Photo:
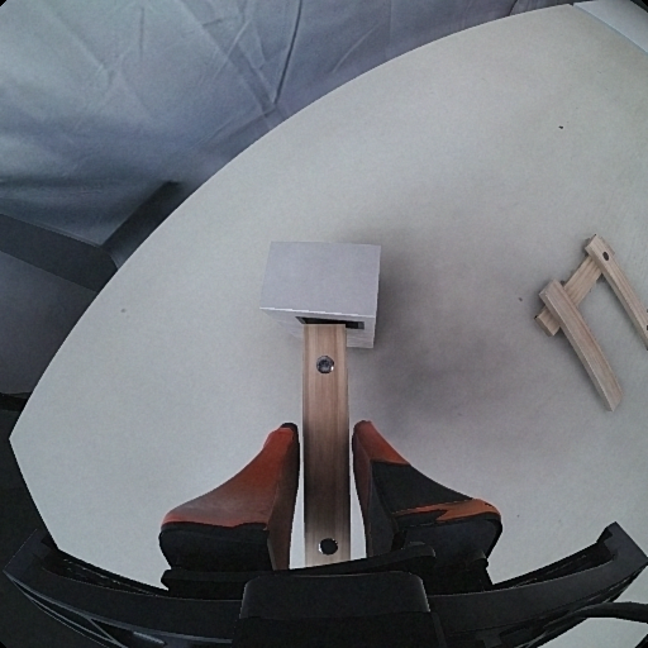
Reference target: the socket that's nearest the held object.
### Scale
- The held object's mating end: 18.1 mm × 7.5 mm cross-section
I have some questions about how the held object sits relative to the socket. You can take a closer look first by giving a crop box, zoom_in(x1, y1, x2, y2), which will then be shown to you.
zoom_in(240, 290, 450, 500)
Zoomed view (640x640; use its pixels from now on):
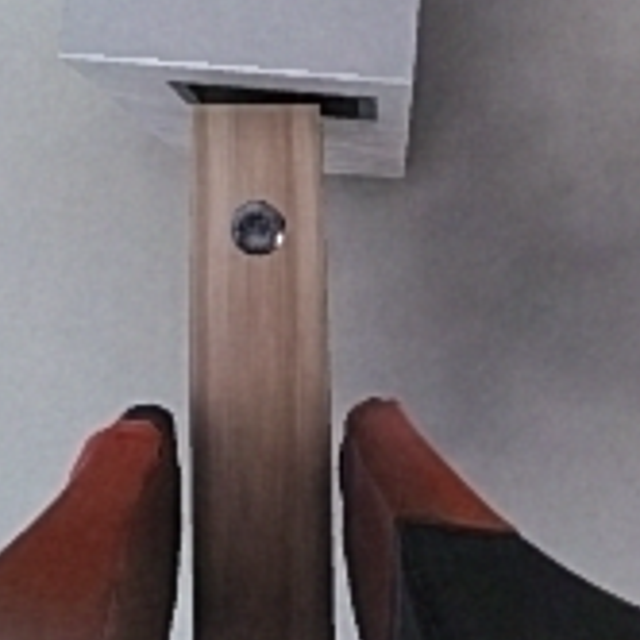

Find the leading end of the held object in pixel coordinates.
(255, 112)

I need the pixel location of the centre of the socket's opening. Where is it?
(275, 101)

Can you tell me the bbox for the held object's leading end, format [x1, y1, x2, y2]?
[191, 102, 320, 120]

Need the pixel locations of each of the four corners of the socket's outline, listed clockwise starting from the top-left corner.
(184, 83), (357, 97), (360, 118), (202, 105)

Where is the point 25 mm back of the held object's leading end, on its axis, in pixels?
(258, 284)

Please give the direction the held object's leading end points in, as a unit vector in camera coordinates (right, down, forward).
[-0.01, -0.93, 0.36]

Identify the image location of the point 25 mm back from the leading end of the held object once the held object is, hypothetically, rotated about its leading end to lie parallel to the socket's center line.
(234, 286)

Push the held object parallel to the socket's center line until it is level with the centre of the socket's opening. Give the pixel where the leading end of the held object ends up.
(256, 99)

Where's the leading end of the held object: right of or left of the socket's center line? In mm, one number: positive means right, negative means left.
-3

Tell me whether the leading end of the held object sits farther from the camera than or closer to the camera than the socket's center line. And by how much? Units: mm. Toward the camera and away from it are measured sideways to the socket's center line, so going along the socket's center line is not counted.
Unclear from this view: somewhere between 5 mm closer and 6 mm farther. A closer look or another angle would help.

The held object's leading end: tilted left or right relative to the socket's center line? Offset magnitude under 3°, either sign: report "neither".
left

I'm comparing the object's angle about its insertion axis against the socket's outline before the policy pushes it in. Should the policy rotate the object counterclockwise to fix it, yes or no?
Yes.

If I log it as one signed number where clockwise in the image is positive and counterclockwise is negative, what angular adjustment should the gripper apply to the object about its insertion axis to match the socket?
-10°

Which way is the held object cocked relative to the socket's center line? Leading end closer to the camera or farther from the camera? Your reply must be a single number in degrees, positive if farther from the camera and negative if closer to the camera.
9

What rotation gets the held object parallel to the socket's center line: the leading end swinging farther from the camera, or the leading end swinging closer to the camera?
closer
